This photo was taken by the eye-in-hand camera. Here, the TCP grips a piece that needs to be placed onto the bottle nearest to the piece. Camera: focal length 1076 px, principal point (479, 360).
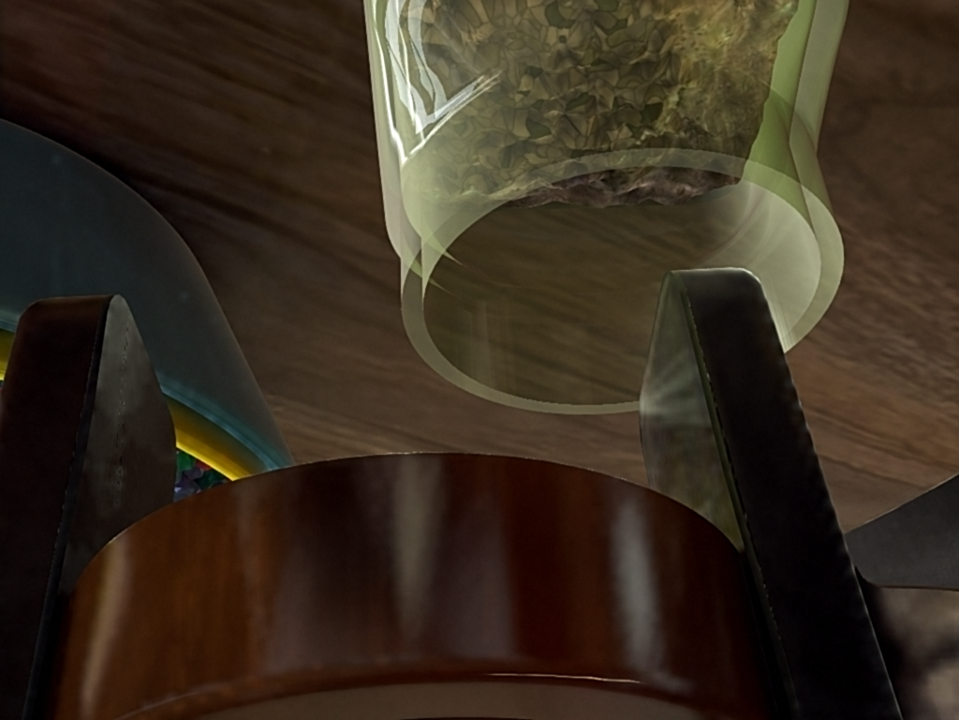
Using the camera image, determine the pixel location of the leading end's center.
(419, 635)

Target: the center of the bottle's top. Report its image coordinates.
(619, 303)

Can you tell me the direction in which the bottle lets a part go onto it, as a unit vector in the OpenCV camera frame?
[-0.05, -0.84, 0.55]

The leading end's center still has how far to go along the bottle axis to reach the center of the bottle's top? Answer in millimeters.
30.8 mm

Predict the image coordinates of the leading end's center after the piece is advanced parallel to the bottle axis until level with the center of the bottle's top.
(412, 276)

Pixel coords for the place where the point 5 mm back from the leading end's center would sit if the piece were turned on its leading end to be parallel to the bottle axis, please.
(421, 710)

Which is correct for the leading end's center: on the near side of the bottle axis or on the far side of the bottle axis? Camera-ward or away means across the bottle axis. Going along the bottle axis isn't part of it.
near side

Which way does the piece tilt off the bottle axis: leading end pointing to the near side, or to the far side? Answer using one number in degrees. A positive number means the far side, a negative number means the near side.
5

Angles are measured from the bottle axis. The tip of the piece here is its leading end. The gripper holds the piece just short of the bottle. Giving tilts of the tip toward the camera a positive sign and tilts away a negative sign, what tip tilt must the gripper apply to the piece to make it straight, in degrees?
+5°

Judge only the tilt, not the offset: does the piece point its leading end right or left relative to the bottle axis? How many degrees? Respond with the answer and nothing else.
left, 1°

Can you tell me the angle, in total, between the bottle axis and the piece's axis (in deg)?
6°
